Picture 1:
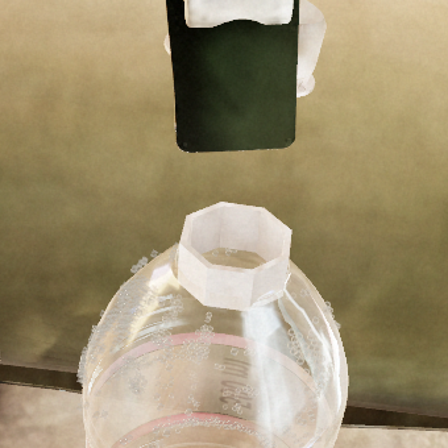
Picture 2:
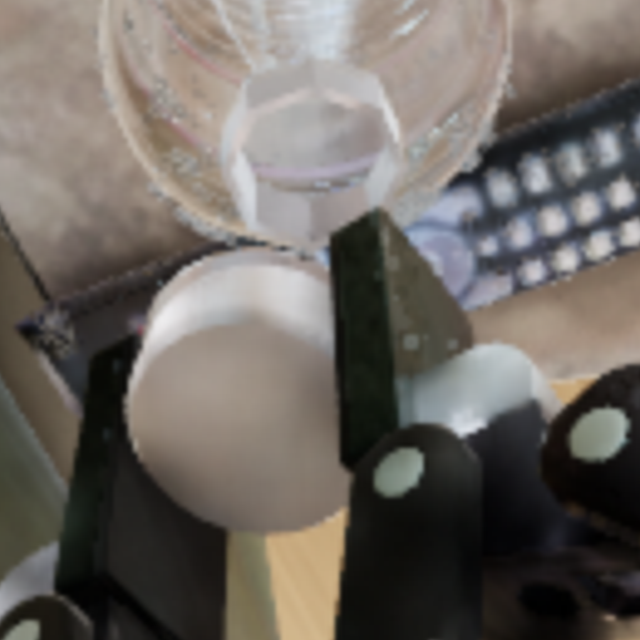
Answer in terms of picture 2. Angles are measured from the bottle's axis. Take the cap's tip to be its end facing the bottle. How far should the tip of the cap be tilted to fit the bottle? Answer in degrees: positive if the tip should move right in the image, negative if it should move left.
-12.5°

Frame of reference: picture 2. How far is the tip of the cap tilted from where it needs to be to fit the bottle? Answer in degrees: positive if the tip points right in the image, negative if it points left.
+12.5°

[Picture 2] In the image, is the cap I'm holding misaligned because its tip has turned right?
Yes

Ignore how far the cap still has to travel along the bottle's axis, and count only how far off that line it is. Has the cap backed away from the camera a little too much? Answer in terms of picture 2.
Yes

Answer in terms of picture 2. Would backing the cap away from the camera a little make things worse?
Yes

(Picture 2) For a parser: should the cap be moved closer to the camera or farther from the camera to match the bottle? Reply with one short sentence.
It should be moved closer to the camera.

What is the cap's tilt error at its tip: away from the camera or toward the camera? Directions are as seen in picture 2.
The tip is off by 4.9° away from the camera.

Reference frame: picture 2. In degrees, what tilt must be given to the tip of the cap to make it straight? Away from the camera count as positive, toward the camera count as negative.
-4.9°

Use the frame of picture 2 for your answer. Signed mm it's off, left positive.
6.8 mm

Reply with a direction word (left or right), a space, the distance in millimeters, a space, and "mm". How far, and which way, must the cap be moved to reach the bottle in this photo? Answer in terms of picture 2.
right 6.8 mm
